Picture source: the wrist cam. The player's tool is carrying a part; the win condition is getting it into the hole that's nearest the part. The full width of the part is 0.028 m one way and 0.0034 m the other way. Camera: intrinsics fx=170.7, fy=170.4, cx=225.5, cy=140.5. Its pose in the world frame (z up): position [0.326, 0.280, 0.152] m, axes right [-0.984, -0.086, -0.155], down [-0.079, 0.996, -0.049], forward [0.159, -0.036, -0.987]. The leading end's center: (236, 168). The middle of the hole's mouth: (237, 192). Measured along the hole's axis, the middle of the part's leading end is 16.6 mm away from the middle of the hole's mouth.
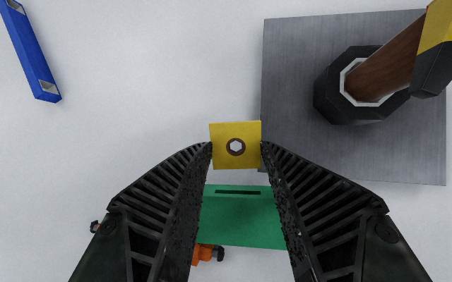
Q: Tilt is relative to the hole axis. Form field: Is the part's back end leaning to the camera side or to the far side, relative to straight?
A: The back end leans 3° to the camera side.

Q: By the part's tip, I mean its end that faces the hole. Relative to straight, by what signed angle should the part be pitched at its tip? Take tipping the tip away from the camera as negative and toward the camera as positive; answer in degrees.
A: +3°

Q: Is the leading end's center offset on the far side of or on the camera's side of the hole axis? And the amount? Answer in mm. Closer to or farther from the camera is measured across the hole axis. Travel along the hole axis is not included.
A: 0 mm

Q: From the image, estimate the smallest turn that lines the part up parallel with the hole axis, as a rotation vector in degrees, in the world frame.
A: [3, 0, 0]

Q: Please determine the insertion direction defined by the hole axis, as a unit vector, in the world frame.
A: [-0.09, 0.94, -0.33]

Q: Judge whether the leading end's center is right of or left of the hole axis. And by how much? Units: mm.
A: 0 mm

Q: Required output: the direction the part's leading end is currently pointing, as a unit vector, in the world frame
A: [-0.08, 0.92, -0.38]

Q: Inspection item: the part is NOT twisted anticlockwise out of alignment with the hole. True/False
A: False

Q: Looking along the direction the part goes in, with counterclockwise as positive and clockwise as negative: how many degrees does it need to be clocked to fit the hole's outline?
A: -5°

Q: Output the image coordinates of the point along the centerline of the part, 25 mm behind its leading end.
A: (234, 127)

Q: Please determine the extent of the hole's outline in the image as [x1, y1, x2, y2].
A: [214, 189, 261, 194]

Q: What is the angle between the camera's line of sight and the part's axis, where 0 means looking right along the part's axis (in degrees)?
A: 61 degrees

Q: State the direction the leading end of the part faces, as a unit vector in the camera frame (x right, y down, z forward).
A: [0.06, 0.94, 0.33]

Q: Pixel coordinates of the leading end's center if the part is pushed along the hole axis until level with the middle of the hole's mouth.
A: (237, 192)
